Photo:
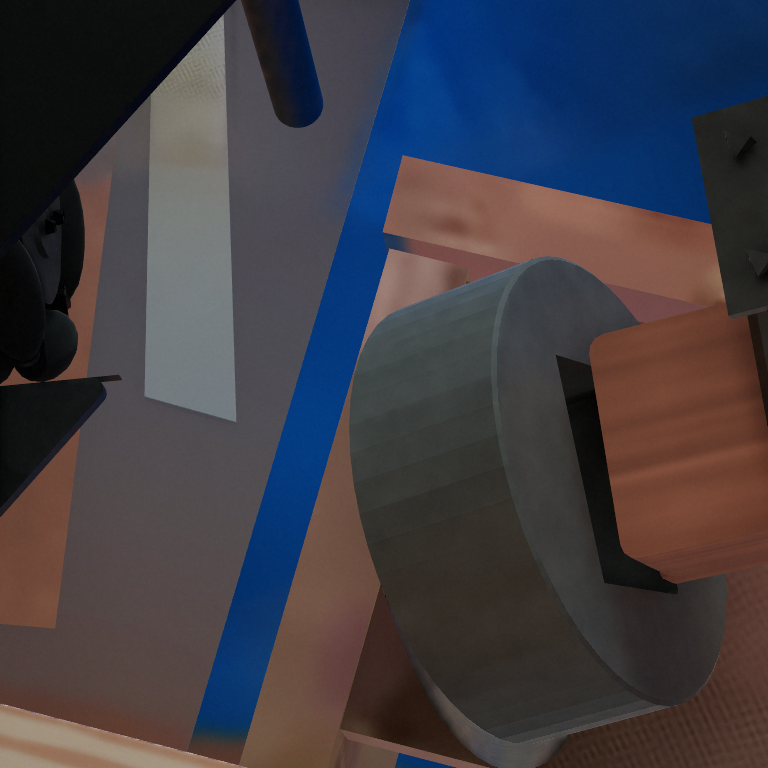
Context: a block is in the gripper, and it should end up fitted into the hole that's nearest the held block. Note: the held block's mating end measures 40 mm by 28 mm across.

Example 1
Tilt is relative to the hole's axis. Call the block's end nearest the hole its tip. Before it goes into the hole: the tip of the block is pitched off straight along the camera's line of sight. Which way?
Toward the lens
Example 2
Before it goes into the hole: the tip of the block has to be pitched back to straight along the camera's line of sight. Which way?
Away from the lens
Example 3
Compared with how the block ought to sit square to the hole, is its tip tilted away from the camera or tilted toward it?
Toward it
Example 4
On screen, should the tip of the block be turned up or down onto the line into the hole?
down
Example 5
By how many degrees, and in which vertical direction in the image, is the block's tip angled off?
4° up
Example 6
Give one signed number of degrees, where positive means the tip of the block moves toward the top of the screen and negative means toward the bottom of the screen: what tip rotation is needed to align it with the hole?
-4
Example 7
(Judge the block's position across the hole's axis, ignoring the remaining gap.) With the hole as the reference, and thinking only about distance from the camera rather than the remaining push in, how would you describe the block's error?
Closer to the camera than the target
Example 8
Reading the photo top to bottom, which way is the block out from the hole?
Toward the top
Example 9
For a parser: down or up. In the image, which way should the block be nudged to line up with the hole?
down
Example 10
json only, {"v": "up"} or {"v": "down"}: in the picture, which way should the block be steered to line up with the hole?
{"v": "down"}
